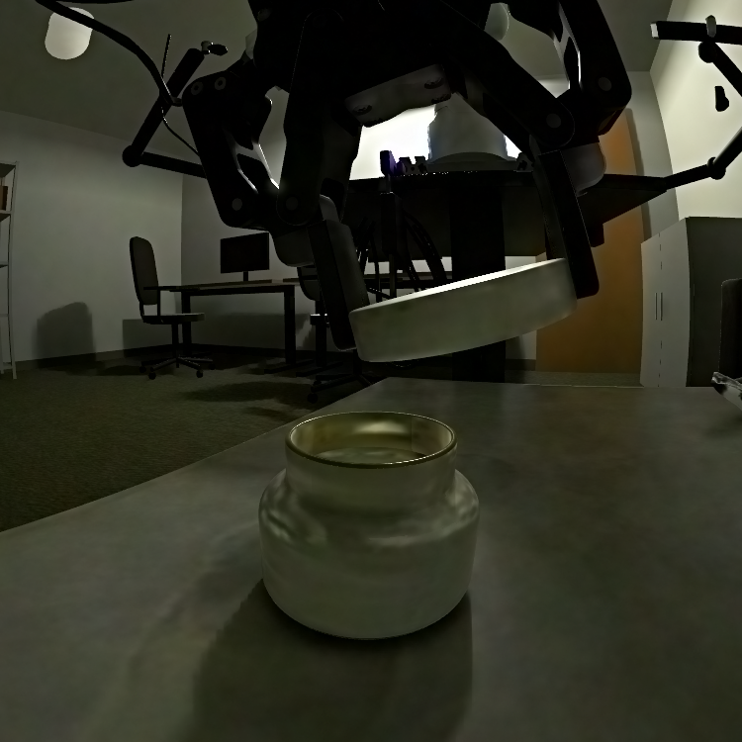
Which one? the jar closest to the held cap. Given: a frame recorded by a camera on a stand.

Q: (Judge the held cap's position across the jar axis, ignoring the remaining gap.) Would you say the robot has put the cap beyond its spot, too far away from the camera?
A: No
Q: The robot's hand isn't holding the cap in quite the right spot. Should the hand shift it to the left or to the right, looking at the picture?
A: It should shift it to the left.
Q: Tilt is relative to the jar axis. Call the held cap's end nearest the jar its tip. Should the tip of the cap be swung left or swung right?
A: It should be swung left.
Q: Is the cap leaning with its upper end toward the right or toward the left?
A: Its upper end is leaning toward the left.
